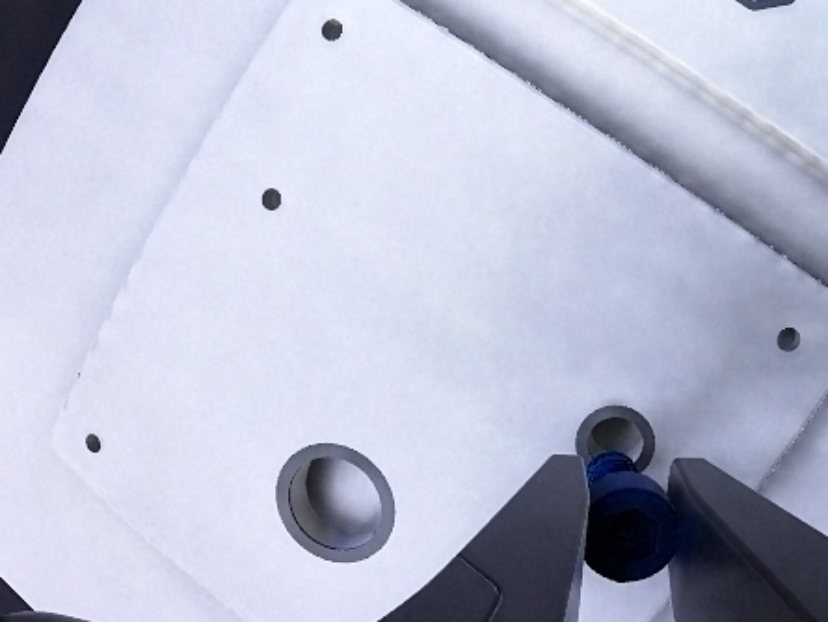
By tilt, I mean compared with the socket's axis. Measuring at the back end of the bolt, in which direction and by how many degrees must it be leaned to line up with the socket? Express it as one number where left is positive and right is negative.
+6°
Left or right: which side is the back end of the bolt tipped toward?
Right
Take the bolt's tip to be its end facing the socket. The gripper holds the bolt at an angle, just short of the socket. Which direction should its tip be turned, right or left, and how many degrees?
Right, 6 degrees
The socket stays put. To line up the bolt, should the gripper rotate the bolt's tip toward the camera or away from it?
Rotate the tip 3° toward the camera.
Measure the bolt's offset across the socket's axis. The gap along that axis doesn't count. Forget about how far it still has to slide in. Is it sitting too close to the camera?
No
